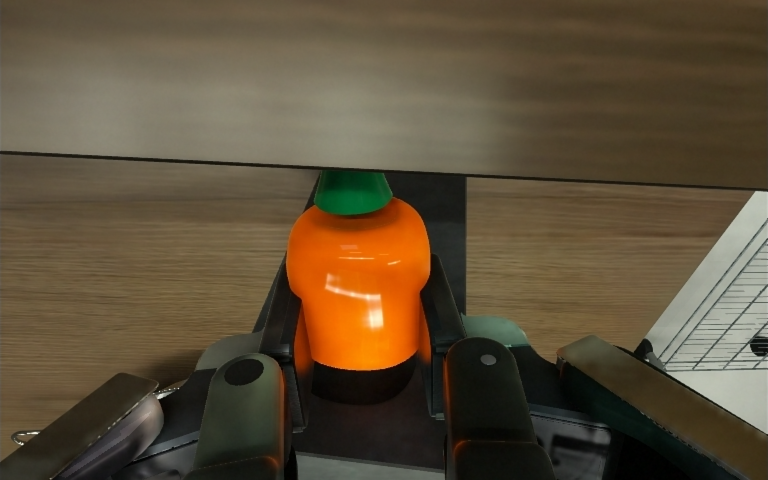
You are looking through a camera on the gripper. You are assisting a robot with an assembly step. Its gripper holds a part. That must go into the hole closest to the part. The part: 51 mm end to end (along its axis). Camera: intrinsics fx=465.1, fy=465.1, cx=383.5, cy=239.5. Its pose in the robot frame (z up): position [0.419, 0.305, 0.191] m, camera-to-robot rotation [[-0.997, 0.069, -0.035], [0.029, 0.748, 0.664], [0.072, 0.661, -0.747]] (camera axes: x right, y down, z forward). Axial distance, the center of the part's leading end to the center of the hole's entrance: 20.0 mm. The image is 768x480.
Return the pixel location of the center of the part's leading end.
x=363, y=330
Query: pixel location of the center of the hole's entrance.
x=357, y=351
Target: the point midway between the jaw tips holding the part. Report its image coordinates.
x=361, y=293
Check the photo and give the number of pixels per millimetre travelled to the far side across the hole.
2.8
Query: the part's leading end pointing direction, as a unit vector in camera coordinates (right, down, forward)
[0.05, 0.86, 0.50]
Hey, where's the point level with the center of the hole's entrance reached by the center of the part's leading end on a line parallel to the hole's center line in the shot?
x=367, y=373
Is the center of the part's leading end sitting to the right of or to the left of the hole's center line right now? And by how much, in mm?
Right, 2.4 mm
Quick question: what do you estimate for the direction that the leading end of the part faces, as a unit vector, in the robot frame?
[-0.01, 0.98, 0.20]
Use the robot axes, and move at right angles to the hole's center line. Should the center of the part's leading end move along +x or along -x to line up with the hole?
+x
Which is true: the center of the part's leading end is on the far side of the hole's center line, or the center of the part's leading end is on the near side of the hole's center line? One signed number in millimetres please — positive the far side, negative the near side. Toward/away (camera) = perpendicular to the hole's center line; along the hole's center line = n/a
-7.9
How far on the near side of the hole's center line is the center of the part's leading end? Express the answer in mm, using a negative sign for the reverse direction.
+7.9
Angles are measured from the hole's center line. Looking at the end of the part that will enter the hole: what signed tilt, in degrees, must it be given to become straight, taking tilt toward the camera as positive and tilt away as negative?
-12°
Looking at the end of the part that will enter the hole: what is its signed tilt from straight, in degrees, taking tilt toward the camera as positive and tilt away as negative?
12°
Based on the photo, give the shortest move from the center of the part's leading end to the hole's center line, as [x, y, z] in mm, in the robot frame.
[2.8, 0.0, -7.7]
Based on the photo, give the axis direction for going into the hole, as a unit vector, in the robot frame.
[0.00, 1.00, 0.00]
